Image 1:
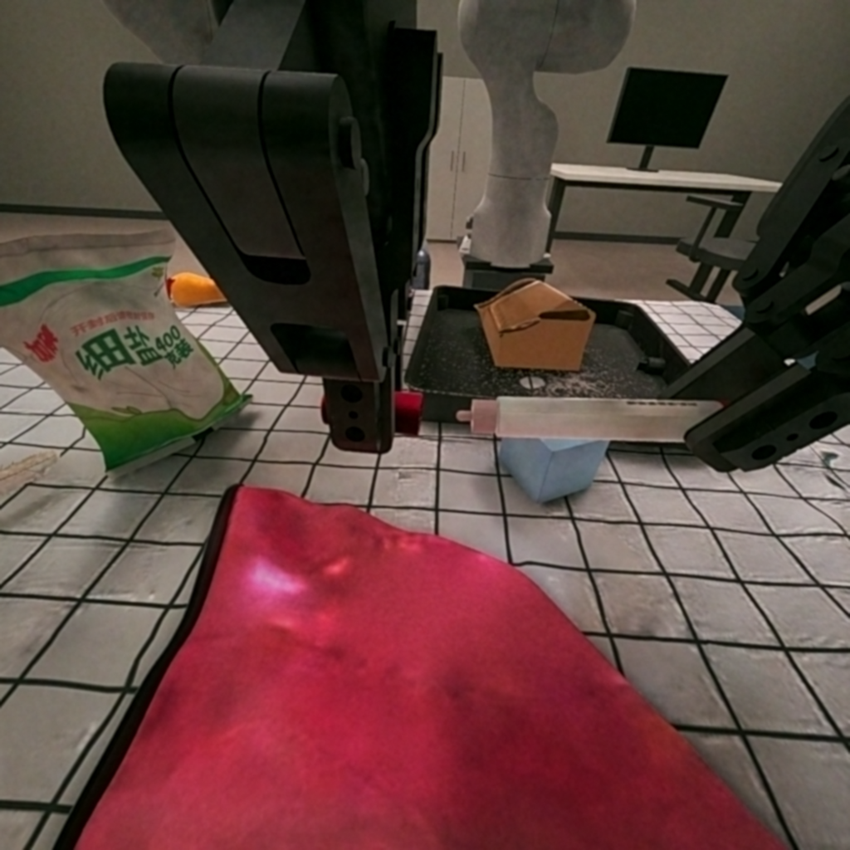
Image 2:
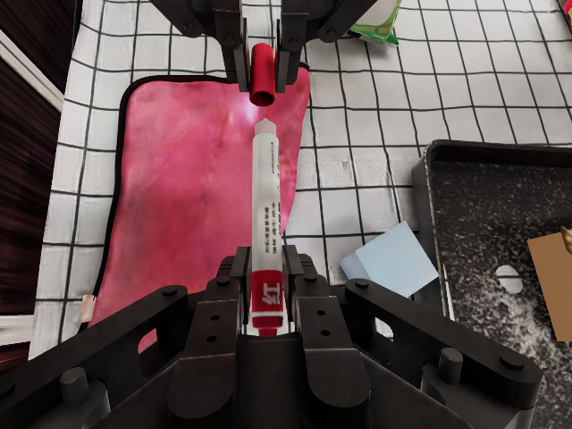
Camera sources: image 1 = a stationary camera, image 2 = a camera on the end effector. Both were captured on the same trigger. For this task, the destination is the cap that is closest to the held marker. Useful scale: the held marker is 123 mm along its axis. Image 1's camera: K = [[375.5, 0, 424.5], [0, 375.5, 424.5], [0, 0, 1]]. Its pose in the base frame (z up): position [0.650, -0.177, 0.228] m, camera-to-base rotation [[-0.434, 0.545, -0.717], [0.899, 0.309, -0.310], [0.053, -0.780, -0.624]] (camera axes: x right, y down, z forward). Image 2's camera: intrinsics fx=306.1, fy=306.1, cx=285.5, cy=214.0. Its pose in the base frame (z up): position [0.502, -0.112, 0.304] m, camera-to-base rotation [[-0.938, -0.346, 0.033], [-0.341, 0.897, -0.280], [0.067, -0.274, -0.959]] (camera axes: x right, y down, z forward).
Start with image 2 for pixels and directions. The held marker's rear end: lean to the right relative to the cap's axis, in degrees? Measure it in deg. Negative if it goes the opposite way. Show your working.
Leading end at (265, 118)
50 mm back along its center line: (266, 194)
If it were straight, that would be at (265, 197)
The difference has a component of 0.6 px to the right
At about 1.81 px/mm, that's 0.6 / 1.81 = 0.3 mm
Its rear end leans asin(0.3 / 50) = 0° that way
Final answer: 0
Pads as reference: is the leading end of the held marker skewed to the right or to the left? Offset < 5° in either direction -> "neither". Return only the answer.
neither
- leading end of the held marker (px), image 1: (456, 415)
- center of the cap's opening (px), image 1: (420, 414)
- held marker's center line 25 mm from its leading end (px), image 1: (522, 417)
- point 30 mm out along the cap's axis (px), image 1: (500, 422)
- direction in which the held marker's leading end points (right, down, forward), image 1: [-1.00, -0.03, 0.07]
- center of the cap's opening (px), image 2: (262, 99)
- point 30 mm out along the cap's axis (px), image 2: (262, 143)
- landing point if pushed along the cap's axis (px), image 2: (265, 99)
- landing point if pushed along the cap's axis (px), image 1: (421, 412)
